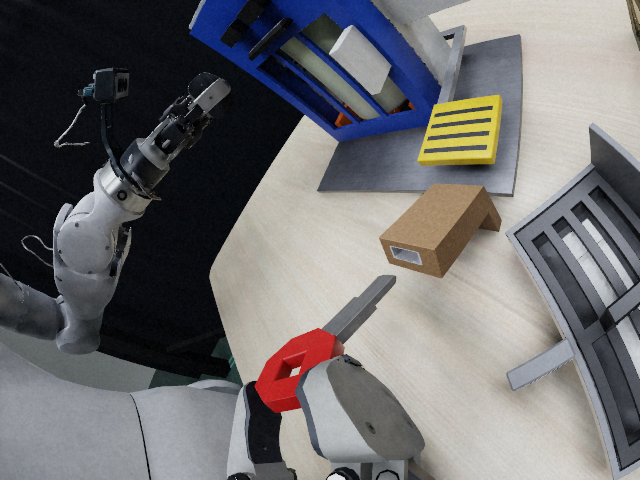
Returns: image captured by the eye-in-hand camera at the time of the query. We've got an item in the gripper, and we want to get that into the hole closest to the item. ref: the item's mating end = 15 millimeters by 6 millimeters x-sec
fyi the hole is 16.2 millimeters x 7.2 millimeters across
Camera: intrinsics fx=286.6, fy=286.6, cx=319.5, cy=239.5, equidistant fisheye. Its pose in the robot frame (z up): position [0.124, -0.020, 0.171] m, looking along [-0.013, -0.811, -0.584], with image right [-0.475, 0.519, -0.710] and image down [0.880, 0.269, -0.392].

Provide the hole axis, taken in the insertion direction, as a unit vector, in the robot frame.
[-0.87, -0.09, -0.49]

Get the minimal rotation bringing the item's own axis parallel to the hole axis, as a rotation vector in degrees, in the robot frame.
[0, -1, 0]

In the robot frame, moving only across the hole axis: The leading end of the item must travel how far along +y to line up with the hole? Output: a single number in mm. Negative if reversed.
8.7

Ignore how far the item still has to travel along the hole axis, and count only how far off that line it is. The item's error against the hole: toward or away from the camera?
Away

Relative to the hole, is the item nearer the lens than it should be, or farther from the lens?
Farther

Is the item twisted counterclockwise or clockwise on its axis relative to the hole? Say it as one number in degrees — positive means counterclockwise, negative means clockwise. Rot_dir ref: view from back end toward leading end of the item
16
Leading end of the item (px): (390, 275)
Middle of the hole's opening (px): (405, 255)
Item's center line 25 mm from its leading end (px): (358, 309)
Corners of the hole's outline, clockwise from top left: (391, 246), (417, 252), (420, 264), (395, 257)
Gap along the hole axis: 6.1 mm
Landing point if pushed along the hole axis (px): (397, 268)
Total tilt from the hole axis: 1 degree
